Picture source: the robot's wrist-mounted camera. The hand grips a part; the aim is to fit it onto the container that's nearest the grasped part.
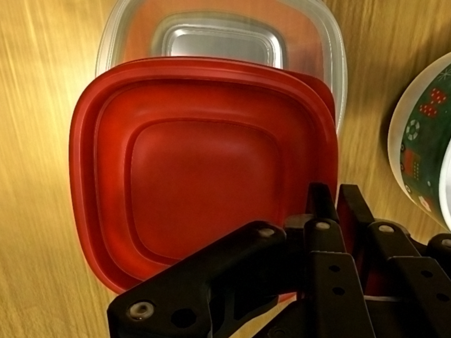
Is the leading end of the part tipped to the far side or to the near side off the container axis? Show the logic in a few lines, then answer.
Leading end at (210,189)
10 mm back along its center line: (208,196)
If it were straight, that would be at (212,198)
The difference has a component of 2.0 px to the near side
At about 2.14 px/mm, that's 2.0 / 2.14 = 0.9 mm
Its tail end leans asin(0.9 / 10) = 5° that way, so its leading end points to the far side
So: Far side

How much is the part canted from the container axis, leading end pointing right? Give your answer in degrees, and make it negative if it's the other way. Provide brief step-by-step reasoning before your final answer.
Leading end at (210,189)
10 mm back along its center line: (208,196)
If it were straight, that would be at (212,198)
The difference has a component of 3.3 px left
At about 2.34 px/mm, that's 3.3 / 2.34 = 1.4 mm
Its tail end leans asin(1.4 / 10) = 8° that way, so its leading end points right
So: +8

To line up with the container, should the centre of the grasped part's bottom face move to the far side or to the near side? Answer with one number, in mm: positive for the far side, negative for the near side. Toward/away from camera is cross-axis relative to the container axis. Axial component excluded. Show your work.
Leading end at (210,189), container at (230,112)
Gap along the axis ≈ 19.4 mm
Pushed straight on, it lands at (208,174)
Its miss has a component of 52.6 px to the far side
Scale that way ≈ 2.01 px/mm
Offset = 52.6 / 2.01 = 26.2 mm
So: -26.2

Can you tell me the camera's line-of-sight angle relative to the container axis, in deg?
13 degrees

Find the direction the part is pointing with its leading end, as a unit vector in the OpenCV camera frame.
[-0.02, -0.37, 0.93]
